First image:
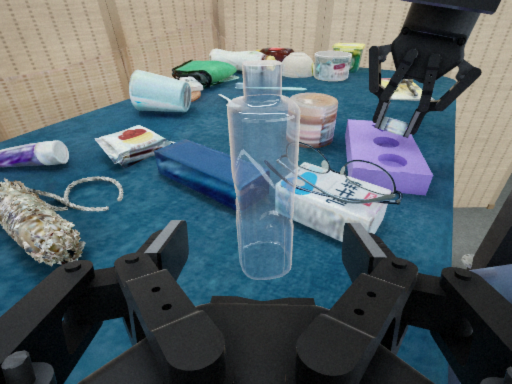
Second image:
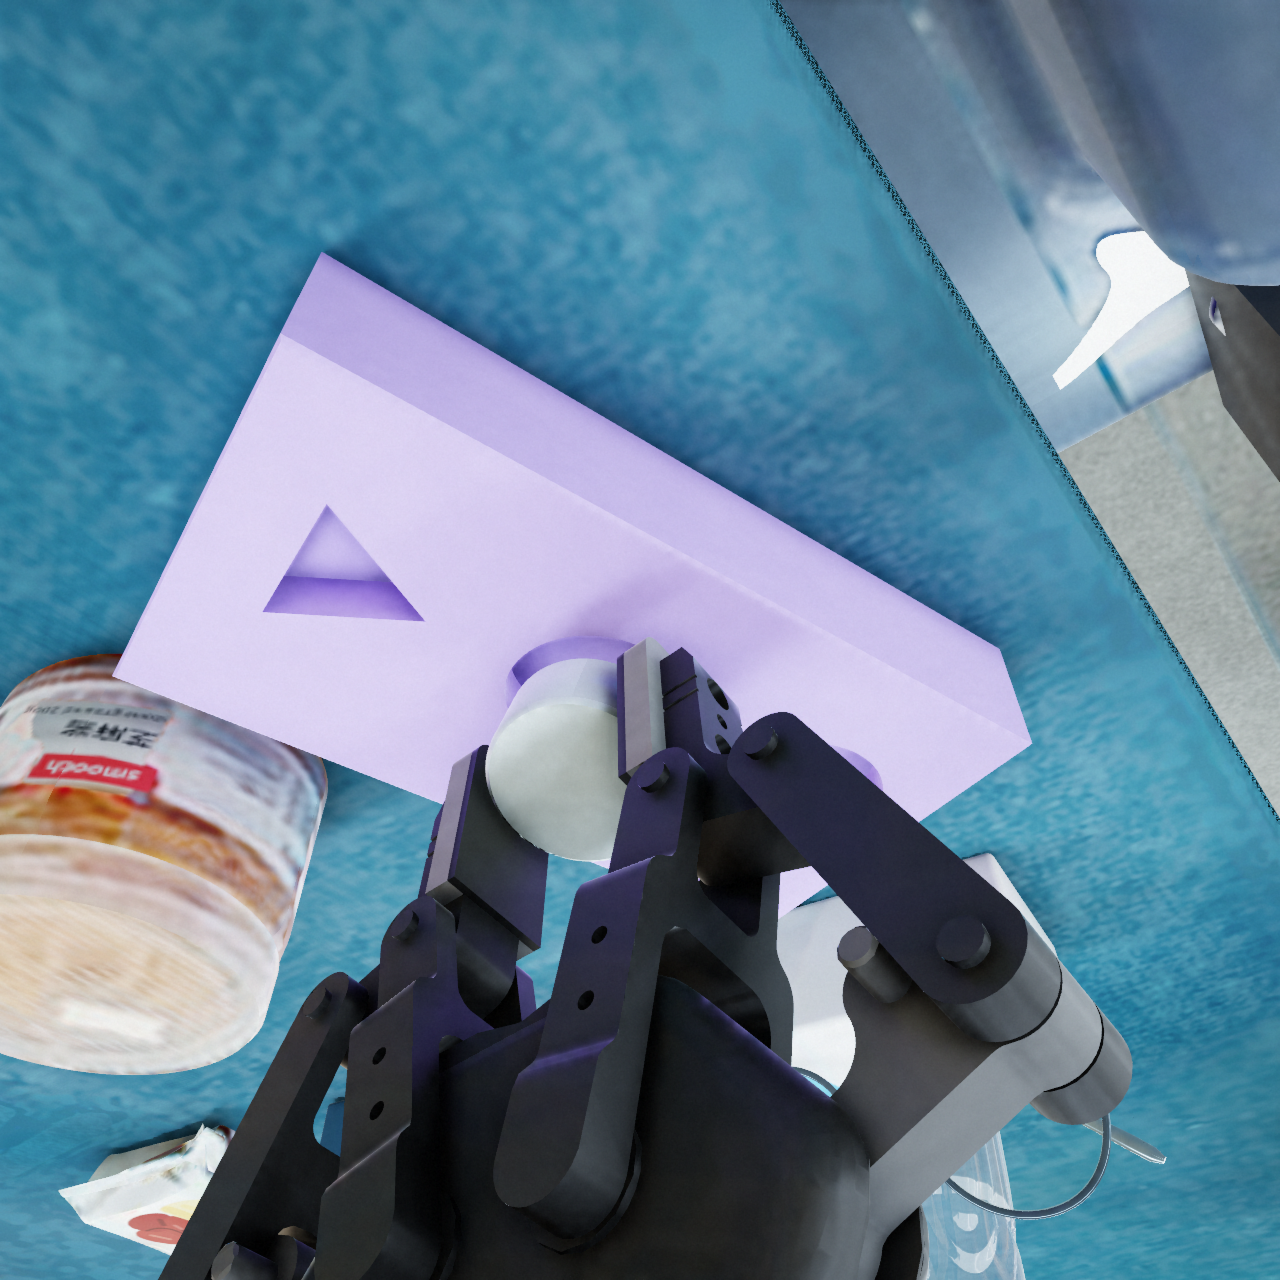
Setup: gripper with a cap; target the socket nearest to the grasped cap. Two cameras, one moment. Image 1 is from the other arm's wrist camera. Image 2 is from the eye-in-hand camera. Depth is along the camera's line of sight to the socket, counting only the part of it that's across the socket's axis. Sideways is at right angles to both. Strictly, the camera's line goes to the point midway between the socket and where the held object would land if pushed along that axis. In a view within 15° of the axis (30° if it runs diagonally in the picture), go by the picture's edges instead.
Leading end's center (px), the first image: (390, 132)
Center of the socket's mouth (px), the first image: (386, 142)
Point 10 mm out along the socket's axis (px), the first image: (387, 135)
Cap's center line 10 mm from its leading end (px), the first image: (393, 125)
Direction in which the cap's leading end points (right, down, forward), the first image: [-0.28, 0.91, 0.31]
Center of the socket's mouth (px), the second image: (593, 698)
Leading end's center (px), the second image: (593, 738)
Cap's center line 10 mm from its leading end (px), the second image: (584, 762)
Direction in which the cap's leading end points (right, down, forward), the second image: [0.13, -0.37, 0.92]
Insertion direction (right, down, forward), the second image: [0.00, -0.69, 0.72]
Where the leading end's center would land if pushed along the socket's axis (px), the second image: (595, 685)
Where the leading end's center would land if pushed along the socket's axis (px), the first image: (388, 141)
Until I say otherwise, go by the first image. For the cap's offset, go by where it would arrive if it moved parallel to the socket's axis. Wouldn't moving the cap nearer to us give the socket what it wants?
Yes
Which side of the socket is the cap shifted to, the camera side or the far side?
The far side, 2.7 mm.
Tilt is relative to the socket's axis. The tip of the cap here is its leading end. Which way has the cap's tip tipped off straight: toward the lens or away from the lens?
Toward the lens, by 21.3°.
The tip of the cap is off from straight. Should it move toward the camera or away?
away
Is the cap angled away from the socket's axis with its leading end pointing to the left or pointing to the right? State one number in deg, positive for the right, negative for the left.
-8.8
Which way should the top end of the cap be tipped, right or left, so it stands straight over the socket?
It should be tipped left.
